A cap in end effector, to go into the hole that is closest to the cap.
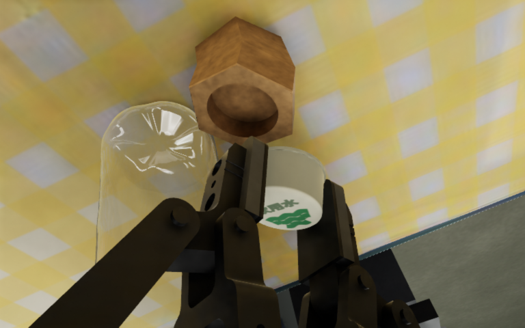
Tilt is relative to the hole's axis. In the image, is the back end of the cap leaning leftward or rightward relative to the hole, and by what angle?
Leftward, 2°
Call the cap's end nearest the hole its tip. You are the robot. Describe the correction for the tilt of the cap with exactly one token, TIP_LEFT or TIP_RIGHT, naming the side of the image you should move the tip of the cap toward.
TIP_LEFT
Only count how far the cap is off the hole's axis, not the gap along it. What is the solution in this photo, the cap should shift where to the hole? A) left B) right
A
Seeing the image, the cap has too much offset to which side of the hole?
The right
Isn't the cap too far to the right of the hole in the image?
Yes
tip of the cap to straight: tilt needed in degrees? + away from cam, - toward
+4°
